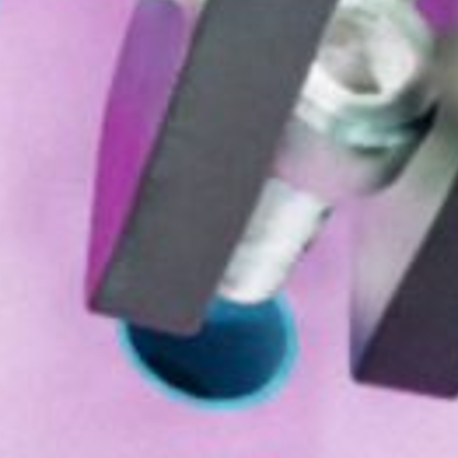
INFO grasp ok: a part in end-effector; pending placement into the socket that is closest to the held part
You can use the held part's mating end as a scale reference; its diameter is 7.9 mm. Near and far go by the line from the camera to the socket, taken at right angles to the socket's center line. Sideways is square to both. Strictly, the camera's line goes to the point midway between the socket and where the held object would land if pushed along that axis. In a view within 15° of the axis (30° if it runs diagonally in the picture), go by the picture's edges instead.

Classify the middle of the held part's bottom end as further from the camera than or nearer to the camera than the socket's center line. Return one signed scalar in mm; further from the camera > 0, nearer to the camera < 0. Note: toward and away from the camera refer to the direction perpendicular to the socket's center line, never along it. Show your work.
Bottom at [236, 251], socket at [206, 325]
Gap along the axis ≈ 5.5 mm
Pushed straight in, it lands at [211, 293]
Its miss has a component of 30.5 px further from the camera
Scale that way ≈ 11.77 px/mm
Offset = 30.5 / 11.77 = 2.6 mm
=> +2.6
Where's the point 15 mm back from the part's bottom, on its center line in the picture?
[312, 127]
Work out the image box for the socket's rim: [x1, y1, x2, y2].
[123, 252, 287, 400]
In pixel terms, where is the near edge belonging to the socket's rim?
[169, 386]
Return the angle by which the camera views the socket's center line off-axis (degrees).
36
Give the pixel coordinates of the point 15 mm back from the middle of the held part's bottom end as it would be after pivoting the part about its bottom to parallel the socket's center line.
[309, 127]
